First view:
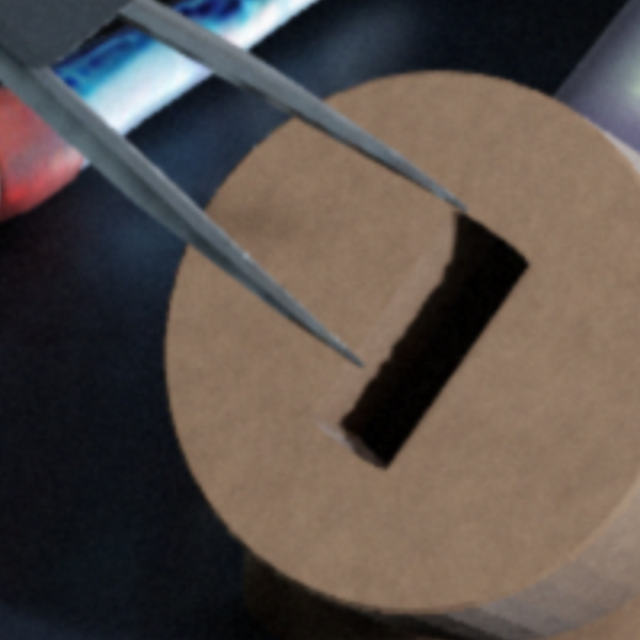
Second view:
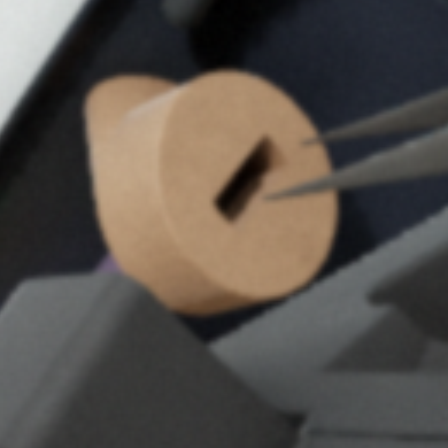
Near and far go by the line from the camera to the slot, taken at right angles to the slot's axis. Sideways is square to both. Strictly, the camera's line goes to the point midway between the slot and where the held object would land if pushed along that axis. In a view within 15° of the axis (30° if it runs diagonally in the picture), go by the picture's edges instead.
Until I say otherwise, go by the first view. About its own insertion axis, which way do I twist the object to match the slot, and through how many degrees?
Clockwise, through 2.7 degrees.
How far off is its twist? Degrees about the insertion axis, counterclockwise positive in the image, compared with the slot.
+2.7
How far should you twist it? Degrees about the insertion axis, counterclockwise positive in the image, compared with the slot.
-2.7
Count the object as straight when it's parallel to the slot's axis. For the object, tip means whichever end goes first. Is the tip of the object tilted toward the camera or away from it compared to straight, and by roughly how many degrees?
Toward the camera, 2.9°
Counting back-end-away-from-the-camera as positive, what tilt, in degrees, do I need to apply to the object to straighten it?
-2.9 degrees
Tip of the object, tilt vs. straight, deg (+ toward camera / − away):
2.9°
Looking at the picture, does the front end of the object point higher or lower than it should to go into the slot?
lower
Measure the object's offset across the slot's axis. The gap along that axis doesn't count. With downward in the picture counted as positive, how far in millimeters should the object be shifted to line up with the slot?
+3.1 mm
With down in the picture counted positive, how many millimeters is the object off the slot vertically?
-3.1 mm
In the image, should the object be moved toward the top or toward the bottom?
Bottom
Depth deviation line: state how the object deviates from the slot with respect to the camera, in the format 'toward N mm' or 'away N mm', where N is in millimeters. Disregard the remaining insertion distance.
toward 2.1 mm
